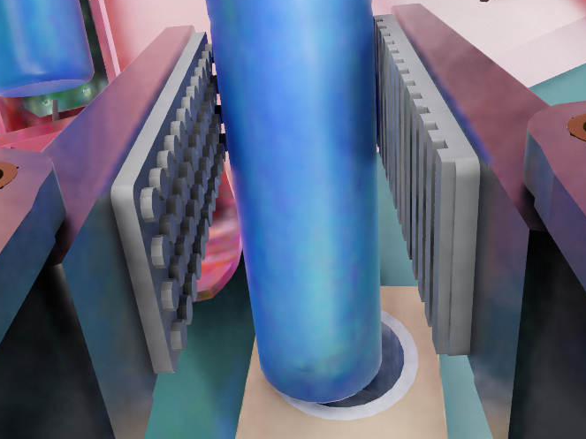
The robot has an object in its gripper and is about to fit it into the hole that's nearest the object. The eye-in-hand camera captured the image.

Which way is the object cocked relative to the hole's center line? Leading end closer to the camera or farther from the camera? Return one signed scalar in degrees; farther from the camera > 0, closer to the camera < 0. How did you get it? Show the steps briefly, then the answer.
Leading end at (320, 361)
50 mm back along its center line: (301, 138)
If it were straight, that would be at (301, 151)
The difference has a component of 13.3 px farther from the camera
At about 3.12 px/mm, that's 13.3 / 3.12 = 4.3 mm
Its back end leans asin(4.3 / 50) = 5° that way, so its leading end points closer to the camera
=> -5

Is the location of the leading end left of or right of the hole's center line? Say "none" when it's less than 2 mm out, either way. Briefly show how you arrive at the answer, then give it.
Leading end at (320, 361), hole at (340, 354)
Gap along the axis ≈ 1.0 mm
Pushed straight in, it lands at (321, 364)
Its miss has a component of 20.5 px left
Scale that way ≈ 4.89 px/mm
Offset = 20.5 / 4.89 = 4.2 mm
=> Left

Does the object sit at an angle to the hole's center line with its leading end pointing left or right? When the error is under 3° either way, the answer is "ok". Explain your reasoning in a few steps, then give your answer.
Leading end at (320, 361)
50 mm back along its center line: (301, 138)
If it were straight, that would be at (301, 151)
The difference has a component of 0.2 px left
At about 6.17 px/mm, that's 0.2 / 6.17 = 0.0 mm
Its back end leans asin(0.0 / 50) = 0° that way
=> ok

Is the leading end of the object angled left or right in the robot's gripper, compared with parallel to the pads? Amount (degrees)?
0°

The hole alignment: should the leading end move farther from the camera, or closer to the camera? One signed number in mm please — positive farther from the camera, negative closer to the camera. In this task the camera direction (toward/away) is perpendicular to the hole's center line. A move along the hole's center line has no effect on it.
2.3

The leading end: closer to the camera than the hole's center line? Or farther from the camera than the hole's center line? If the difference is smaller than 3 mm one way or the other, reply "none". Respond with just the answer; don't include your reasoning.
none
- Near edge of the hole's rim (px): (345, 407)
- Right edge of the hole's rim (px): (403, 351)
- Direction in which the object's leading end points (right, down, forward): [0.10, 0.87, 0.48]
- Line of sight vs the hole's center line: 41°
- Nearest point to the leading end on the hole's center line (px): (340, 351)
